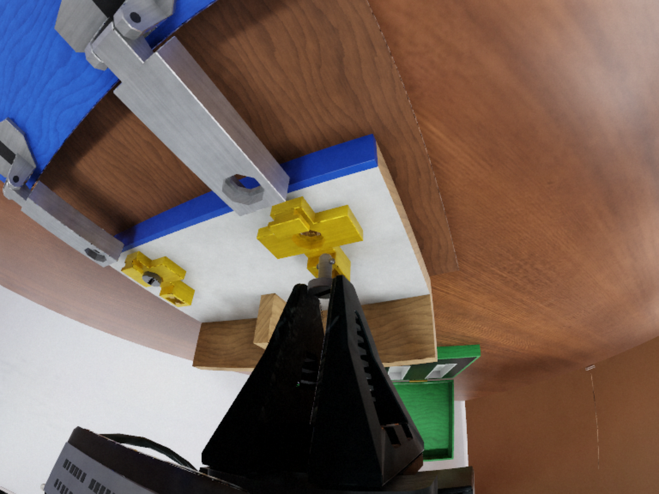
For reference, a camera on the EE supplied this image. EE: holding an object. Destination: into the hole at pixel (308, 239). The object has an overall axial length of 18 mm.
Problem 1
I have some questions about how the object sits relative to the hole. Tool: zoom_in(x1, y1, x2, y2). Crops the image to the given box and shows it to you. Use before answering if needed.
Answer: zoom_in(260, 200, 390, 330)
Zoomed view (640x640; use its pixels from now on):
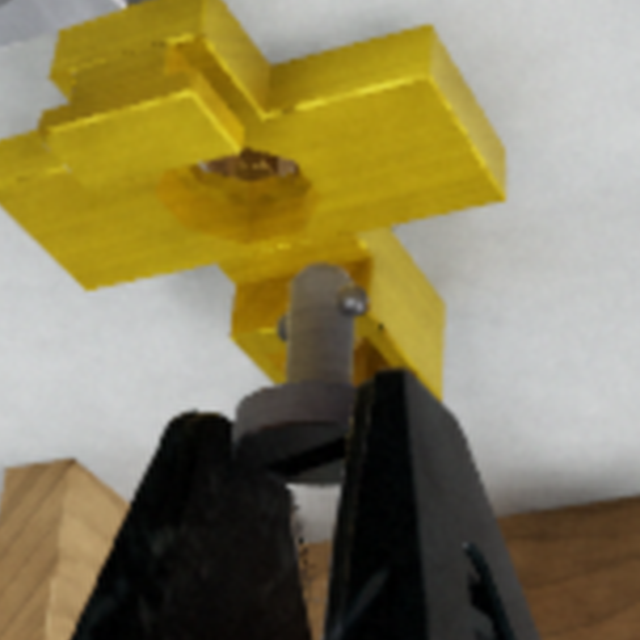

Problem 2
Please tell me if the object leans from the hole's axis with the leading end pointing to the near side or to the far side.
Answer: near side

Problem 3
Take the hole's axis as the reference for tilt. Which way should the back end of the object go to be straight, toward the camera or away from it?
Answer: Toward the camera, by 4°.
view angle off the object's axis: 61°
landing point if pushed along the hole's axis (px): [330, 184]

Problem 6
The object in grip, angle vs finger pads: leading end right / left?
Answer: right

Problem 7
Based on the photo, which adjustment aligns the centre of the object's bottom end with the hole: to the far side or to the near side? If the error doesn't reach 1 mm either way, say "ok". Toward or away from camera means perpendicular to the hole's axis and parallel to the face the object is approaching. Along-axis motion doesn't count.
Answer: far side

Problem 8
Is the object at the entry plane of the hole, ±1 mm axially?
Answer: no
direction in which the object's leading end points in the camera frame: [0.03, -0.86, 0.51]
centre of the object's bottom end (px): [323, 272]
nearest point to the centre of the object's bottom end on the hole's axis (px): [228, 282]
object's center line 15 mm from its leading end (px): [317, 422]
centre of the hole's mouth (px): [238, 196]
